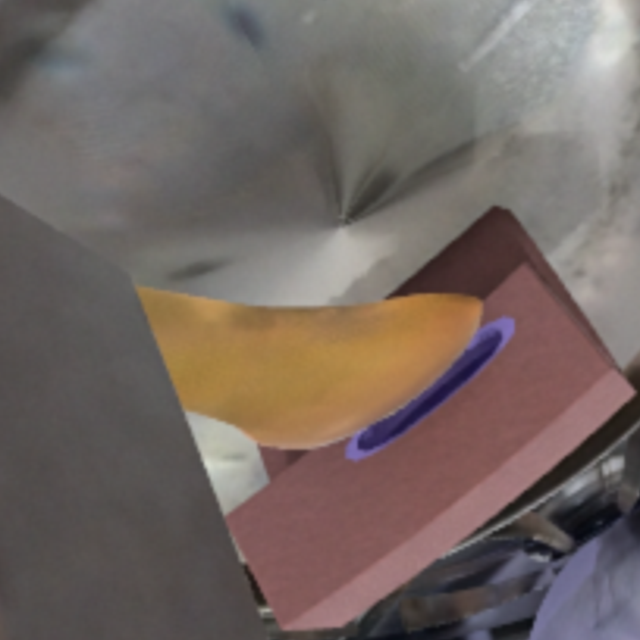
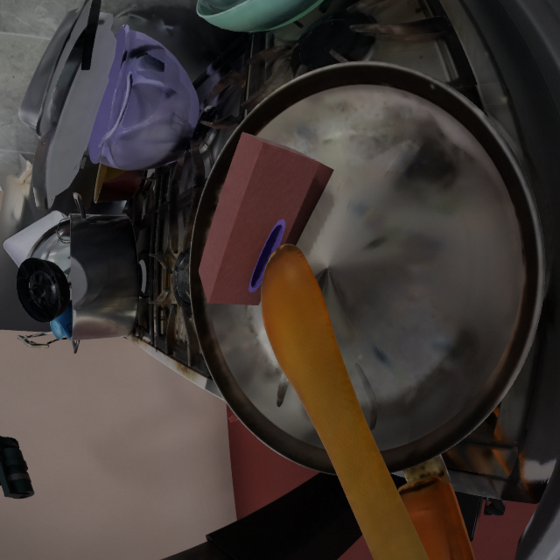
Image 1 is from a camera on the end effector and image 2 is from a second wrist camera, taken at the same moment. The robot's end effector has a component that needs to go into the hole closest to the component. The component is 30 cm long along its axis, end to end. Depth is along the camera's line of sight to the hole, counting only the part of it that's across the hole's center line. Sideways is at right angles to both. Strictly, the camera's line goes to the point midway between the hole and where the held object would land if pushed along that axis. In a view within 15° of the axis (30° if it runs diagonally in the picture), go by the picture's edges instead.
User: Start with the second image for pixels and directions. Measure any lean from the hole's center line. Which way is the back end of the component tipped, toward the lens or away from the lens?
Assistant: Toward the lens

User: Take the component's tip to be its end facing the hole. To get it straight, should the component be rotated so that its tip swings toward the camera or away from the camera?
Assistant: Toward the camera

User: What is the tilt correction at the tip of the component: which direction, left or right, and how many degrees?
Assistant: Left, 5°

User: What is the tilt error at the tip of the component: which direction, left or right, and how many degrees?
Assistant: Right, 5°

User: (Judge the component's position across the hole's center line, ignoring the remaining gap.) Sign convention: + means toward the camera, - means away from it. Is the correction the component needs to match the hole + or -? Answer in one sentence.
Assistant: The correction is +.

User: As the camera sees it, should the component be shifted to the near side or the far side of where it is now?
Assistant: the near side
